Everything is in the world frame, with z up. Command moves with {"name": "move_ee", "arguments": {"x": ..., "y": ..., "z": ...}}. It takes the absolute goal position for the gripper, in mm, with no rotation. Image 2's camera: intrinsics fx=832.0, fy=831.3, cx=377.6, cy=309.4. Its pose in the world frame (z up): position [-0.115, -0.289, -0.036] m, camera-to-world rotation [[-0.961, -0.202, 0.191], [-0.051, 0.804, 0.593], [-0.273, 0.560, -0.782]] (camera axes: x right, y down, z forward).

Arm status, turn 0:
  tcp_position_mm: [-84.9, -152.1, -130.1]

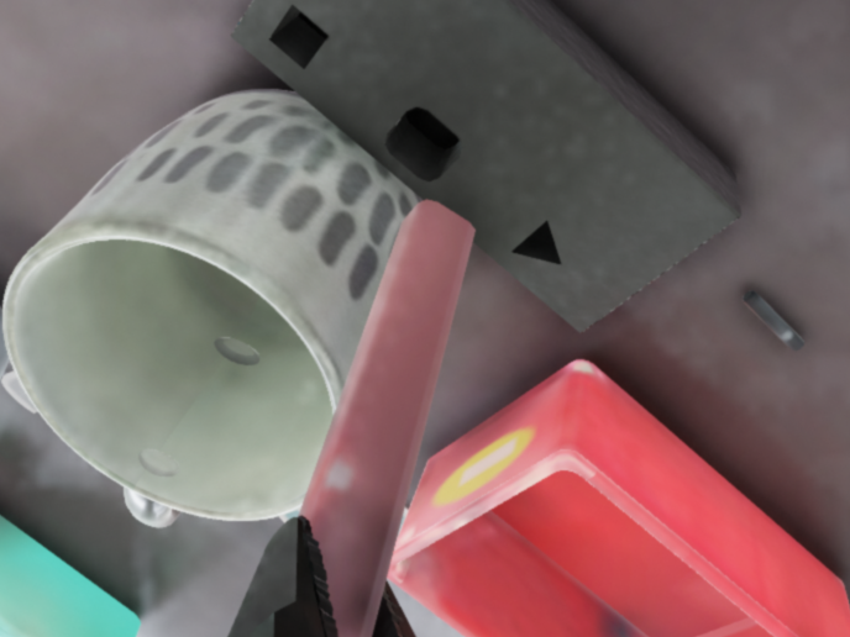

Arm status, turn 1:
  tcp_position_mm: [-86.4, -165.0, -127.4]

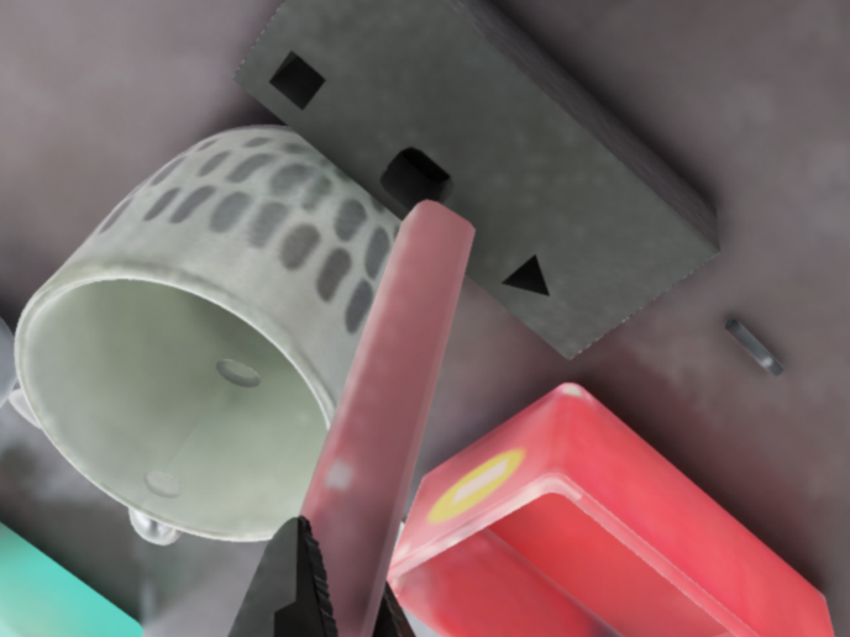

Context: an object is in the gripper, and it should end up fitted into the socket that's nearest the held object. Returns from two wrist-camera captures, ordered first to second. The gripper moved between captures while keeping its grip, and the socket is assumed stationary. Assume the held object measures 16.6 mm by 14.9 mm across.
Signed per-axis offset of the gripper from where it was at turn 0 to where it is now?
[-1.5, -12.9, 2.7]
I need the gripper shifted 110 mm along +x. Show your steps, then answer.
Now at [-86.4, -165.0, -127.4]
Move by [110.0, 0.0, 0.0]
x: -86.4 + 110.0 = 23.6
y: -165.0 + 0.0 = -165.0
z: -127.4 + 0.0 = -127.4
Final answer: {"name": "move_ee", "arguments": {"x": 23.6, "y": -165.0, "z": -127.4}}
